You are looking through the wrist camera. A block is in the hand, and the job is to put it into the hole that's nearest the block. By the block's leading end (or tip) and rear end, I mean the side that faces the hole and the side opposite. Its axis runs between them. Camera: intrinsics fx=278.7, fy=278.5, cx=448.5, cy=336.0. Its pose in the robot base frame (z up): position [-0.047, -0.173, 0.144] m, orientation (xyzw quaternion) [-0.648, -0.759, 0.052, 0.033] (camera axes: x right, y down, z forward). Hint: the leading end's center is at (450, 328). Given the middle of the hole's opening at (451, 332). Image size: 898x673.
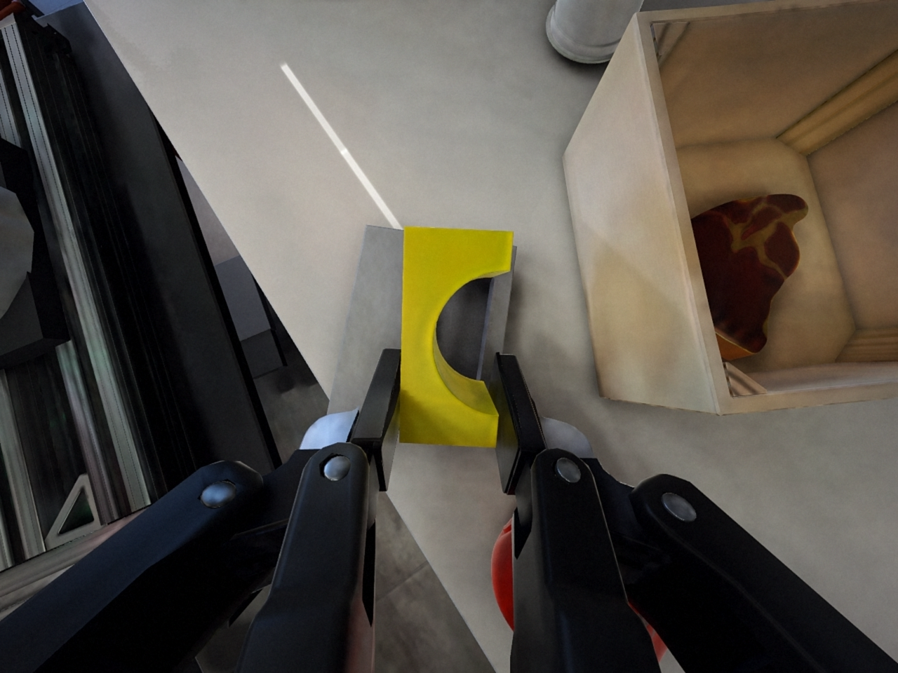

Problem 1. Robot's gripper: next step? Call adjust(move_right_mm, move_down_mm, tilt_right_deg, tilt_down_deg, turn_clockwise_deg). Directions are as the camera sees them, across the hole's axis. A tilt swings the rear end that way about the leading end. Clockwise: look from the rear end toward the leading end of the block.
adjust(0.4, -0.2, -2, -16, 6)
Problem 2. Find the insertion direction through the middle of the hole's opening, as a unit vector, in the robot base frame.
[0.00, 0.00, -1.00]
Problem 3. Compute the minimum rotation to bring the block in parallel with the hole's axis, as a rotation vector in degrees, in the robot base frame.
[4, -16, 0]
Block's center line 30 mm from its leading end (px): (452, 342)
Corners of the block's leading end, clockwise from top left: (416, 246), (492, 250), (481, 404), (411, 401)
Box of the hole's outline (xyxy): [405, 259, 496, 410]
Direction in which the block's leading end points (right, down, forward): [-0.01, -0.16, 0.99]
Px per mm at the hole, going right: 2.3
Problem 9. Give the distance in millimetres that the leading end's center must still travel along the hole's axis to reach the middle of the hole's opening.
Unclear from nearly end-on: roughly 7 to 20 mm. A look from the side would settle it.
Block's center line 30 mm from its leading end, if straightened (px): (449, 313)
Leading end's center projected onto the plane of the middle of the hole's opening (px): (450, 332)
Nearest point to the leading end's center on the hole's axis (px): (451, 328)
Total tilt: 16°
